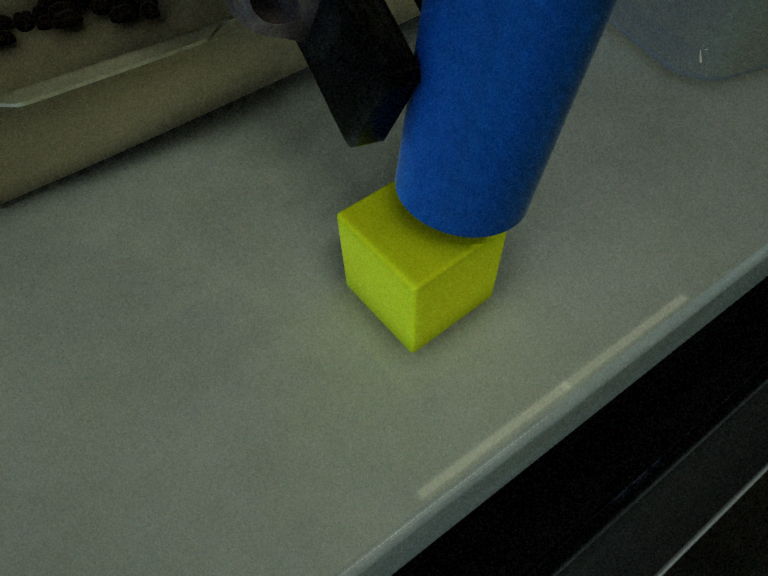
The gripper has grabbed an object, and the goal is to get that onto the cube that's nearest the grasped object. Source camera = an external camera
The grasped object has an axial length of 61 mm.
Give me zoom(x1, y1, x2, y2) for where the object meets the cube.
zoom(260, 0, 640, 380)
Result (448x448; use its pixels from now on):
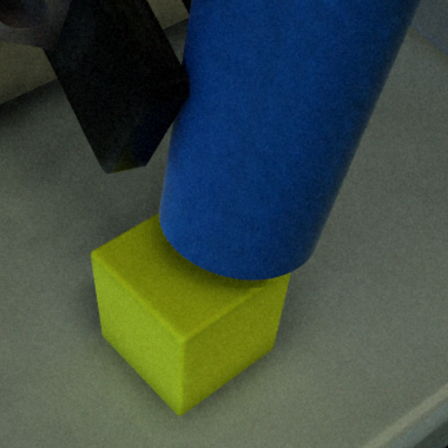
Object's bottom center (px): [238, 223]
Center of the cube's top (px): [190, 257]
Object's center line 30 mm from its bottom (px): [279, 71]
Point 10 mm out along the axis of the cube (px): [192, 218]
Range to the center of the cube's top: 12.1 cm
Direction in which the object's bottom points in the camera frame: [-0.09, 0.62, 0.78]
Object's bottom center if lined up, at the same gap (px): [191, 238]
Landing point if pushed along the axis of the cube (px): [235, 242]
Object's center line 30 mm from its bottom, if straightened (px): [257, 76]

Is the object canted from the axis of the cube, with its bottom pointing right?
No

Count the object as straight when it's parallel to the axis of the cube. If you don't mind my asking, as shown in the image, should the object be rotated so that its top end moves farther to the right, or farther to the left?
Its top end should move 6.1° farther to the left.

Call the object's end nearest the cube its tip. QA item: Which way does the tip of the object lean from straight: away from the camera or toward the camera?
The tip leans 3.9° toward the camera.

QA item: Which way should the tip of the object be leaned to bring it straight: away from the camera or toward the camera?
The tip should be leaned 3.9° away from the camera.

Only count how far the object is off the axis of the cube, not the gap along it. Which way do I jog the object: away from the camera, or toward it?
toward
